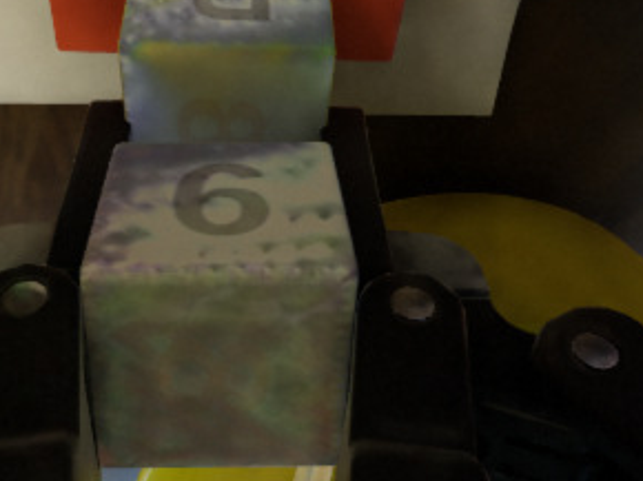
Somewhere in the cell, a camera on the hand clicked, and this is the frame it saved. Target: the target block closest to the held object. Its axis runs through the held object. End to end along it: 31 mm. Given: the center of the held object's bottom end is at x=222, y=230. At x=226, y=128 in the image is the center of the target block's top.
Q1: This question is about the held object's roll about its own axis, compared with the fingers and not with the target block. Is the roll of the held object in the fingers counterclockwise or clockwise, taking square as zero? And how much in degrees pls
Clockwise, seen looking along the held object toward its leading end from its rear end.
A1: Counterclockwise, 1°
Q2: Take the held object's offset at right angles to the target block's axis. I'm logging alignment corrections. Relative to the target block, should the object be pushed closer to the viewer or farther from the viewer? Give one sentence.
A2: It should be pushed closer to the viewer.
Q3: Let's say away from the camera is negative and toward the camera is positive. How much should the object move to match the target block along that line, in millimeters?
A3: +9.4 mm
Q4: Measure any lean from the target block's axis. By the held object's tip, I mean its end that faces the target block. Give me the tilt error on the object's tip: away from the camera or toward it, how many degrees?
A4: Away from the camera, 17°
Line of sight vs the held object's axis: 33°
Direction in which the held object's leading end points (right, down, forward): [-0.01, -0.48, 0.88]
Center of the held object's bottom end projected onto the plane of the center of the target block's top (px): x=224, y=172
